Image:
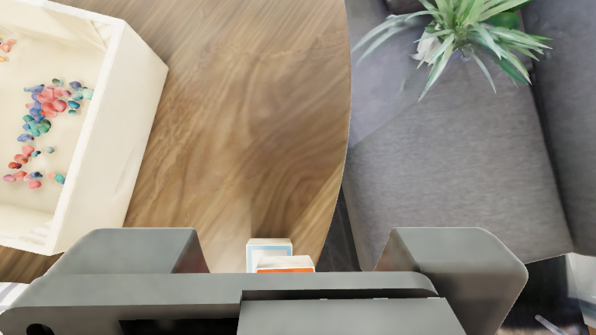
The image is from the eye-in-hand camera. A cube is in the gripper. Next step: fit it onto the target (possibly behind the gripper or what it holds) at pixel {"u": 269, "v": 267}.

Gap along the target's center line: 14.3 mm
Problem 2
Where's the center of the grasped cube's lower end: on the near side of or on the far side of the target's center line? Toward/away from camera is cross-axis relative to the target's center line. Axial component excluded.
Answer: Far side
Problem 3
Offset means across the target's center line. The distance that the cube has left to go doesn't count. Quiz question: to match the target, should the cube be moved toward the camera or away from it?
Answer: Toward it
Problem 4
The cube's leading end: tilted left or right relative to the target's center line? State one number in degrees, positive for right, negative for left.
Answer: 0
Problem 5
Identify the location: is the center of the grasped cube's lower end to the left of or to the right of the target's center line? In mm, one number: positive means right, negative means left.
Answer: 10.1
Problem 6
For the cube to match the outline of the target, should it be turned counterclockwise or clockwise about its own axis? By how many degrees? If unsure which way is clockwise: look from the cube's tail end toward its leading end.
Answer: 1° clockwise
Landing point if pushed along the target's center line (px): (285, 274)
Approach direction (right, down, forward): [-0.06, 0.07, 1.00]
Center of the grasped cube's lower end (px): (285, 281)
